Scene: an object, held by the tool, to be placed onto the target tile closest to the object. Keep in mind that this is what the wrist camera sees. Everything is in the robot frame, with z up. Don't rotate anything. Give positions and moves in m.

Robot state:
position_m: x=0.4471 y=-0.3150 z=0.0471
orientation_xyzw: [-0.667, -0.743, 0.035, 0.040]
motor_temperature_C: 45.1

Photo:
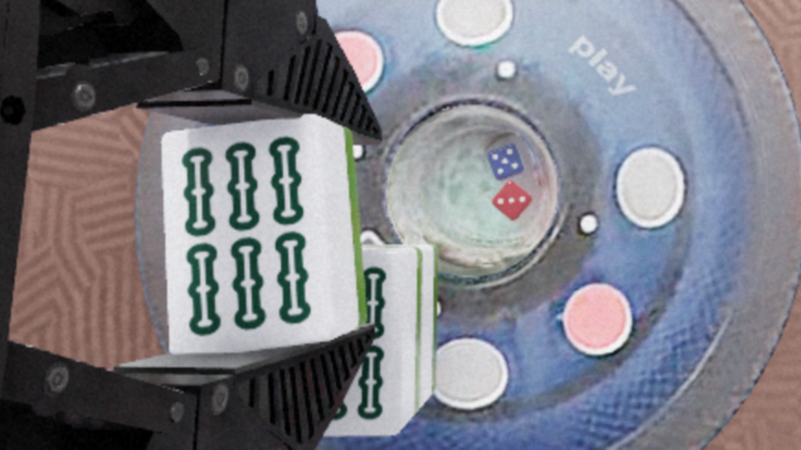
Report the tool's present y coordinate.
-0.3150

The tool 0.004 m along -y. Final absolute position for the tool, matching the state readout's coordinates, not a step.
x=0.4471 y=-0.3190 z=0.0471
